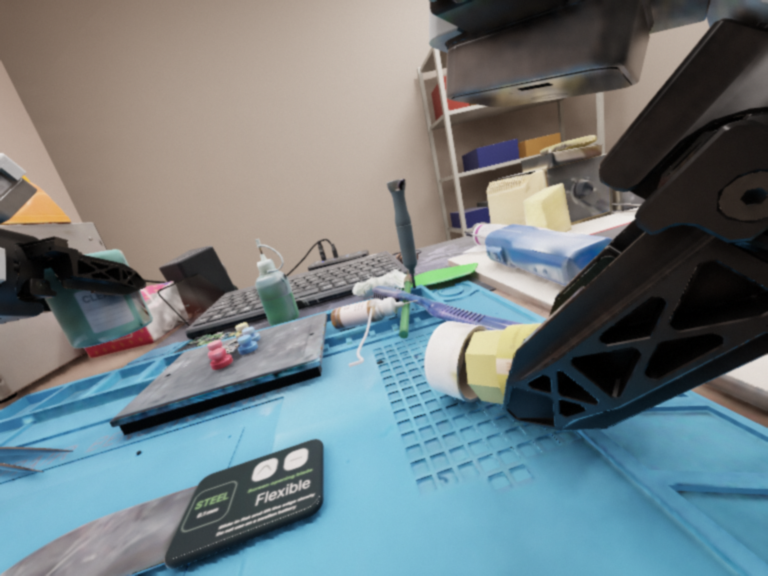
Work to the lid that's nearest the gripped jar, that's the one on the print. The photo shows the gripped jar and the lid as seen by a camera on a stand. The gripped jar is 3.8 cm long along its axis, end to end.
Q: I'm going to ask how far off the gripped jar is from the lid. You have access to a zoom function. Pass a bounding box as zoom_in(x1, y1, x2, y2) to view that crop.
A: zoom_in(390, 260, 550, 420)
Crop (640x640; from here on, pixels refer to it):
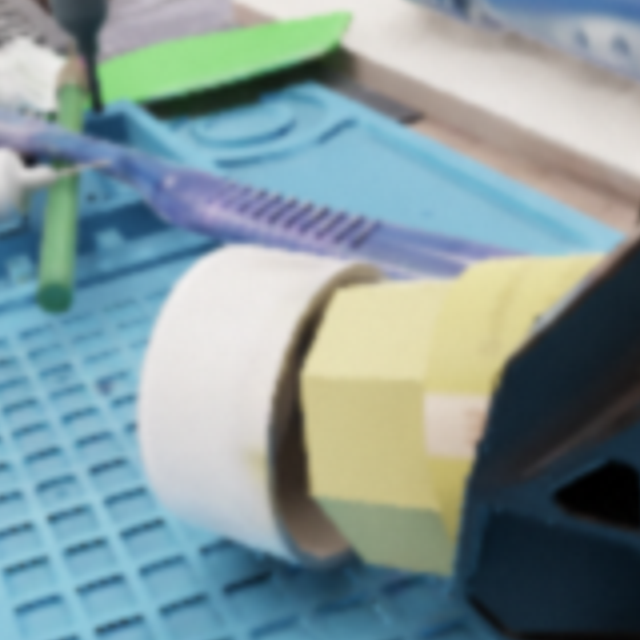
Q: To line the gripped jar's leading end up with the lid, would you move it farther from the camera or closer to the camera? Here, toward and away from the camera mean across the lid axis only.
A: farther
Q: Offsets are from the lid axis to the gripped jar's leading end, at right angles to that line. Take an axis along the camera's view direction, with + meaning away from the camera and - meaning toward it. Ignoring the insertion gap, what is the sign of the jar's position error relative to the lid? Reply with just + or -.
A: -
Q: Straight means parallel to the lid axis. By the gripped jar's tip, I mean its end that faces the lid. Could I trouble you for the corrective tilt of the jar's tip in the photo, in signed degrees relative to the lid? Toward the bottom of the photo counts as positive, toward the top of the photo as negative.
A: -10°
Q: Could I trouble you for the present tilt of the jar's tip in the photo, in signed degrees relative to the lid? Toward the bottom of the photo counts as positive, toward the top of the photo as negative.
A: +10°
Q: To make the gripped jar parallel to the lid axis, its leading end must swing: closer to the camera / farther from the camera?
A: closer
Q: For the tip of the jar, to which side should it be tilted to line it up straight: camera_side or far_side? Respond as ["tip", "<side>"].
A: ["tip", "camera_side"]
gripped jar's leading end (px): (380, 416)
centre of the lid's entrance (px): (347, 414)
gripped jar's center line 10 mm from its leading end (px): (468, 420)
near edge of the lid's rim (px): (278, 397)
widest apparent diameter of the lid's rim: 285 px
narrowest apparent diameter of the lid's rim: 130 px
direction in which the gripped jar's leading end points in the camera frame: [-0.65, 0.14, 0.75]
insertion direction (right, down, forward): [-0.71, -0.06, 0.71]
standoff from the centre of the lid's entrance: 5.1 mm
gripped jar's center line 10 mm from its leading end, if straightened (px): (471, 439)
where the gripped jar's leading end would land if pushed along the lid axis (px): (336, 405)
